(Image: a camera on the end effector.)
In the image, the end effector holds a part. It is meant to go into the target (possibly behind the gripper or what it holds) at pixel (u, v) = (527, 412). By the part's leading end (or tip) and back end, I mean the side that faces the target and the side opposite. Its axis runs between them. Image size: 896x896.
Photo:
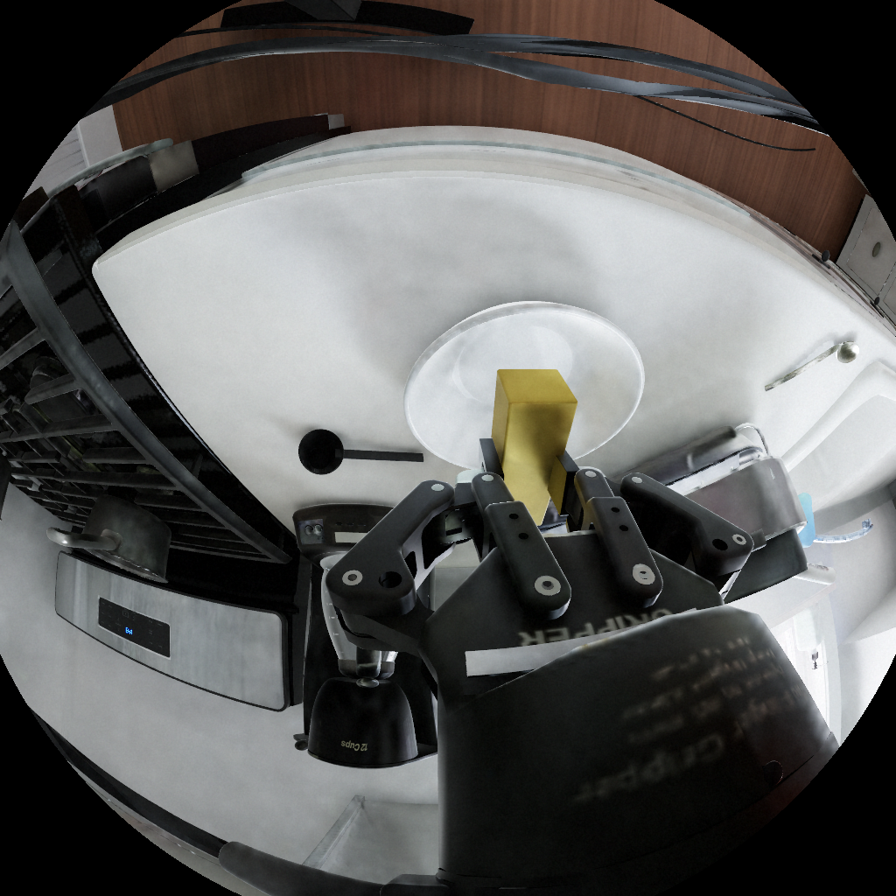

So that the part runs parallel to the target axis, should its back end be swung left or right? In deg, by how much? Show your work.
Leading end at x=517, y=439
20 mm back along its center line: x=524, y=466
If it were straight, that would be at x=523, y=472
The difference has a component of 2.9 px right
At about 2.06 px/mm, that's 2.9 / 2.06 = 1.4 mm
Its back end leans asin(1.4 / 20) = 4° that way, so its leading end points left
Answer: 4° left
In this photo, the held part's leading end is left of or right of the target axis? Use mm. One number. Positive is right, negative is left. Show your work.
Leading end at x=517, y=439, target at x=527, y=412
Gap along the axis ≈ 16.7 mm
Pushed straight in, it lands at x=513, y=414
Its miss has a component of 14.6 px left
Scale that way ≈ 1.81 px/mm
Offset = 14.6 / 1.81 = 8.1 mm
Answer: -8.1
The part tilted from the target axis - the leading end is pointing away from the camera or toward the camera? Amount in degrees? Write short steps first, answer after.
Leading end at x=517, y=439
20 mm back along its center line: x=524, y=466
If it were straight, that would be at x=523, y=472
The difference has a component of 4.6 px toward the camera
At about 1.01 px/mm, that's 4.6 / 1.01 = 4.6 mm
Its back end leans asin(4.6 / 20) = 13° that way, so its leading end points away from the camera
Answer: 13° away
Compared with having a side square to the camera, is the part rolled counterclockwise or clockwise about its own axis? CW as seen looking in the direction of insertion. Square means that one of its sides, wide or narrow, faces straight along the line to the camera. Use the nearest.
clockwise
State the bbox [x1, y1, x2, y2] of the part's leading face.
[485, 367, 558, 492]
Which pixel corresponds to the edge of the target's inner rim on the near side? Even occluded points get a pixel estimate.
x=509, y=315
